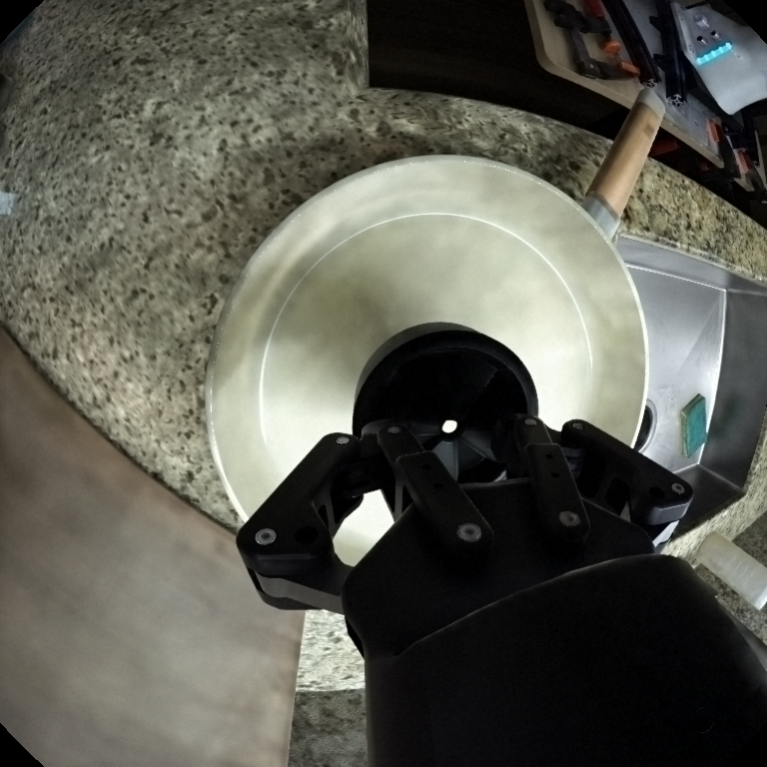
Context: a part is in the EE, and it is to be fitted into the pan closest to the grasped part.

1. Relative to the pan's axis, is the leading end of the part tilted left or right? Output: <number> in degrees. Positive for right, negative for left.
6.1
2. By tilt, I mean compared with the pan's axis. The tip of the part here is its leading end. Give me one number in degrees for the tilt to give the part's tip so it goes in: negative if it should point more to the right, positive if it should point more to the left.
+6.1°
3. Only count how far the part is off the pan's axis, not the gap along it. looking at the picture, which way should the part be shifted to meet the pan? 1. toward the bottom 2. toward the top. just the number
1
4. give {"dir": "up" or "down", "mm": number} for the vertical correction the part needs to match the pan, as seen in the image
{"dir": "down", "mm": 13}
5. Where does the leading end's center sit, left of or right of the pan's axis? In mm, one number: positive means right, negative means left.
-24
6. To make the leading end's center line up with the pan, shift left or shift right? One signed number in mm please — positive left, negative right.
-24
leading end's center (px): (437, 405)
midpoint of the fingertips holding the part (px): (439, 404)
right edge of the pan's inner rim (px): (642, 405)
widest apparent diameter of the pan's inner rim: 455 px
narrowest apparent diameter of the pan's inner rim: 418 px
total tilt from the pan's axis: 6.5°
